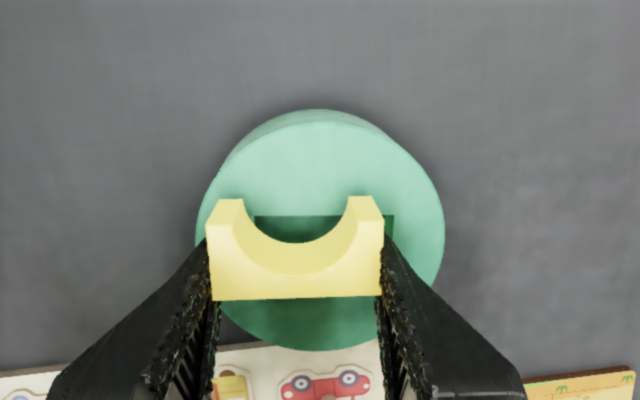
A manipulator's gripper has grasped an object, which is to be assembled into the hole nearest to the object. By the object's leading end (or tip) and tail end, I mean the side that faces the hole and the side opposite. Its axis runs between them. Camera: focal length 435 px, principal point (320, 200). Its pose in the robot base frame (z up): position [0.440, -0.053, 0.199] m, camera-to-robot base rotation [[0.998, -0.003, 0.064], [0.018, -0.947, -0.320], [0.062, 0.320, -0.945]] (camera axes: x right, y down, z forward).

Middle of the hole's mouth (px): (322, 247)
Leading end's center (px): (296, 230)
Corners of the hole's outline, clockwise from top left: (250, 215), (394, 215), (389, 277), (252, 279)
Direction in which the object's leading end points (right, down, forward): [-0.05, -0.30, 0.95]
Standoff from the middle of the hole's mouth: 8.9 mm
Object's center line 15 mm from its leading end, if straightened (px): (297, 246)
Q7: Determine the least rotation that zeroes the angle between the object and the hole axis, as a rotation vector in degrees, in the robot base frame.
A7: [1, 1, 0]
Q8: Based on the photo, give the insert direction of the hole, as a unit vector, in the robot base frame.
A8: [0.00, 0.00, -1.00]
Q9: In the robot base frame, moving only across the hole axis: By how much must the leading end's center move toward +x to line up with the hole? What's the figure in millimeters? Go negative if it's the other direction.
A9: 10.9
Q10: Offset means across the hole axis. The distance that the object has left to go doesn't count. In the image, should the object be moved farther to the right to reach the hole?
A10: Yes
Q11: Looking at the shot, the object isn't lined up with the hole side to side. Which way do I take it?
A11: Right
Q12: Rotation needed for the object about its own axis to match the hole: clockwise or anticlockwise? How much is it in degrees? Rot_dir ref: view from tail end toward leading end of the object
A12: 1 degree clockwise
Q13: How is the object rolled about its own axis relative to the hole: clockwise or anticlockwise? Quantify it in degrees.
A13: 1 degree anticlockwise
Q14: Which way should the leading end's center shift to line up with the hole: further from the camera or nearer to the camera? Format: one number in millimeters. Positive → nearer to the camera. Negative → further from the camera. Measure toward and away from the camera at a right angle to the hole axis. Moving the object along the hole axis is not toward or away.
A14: -12.9
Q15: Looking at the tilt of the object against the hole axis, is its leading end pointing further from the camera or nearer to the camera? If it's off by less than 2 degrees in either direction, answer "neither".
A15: neither
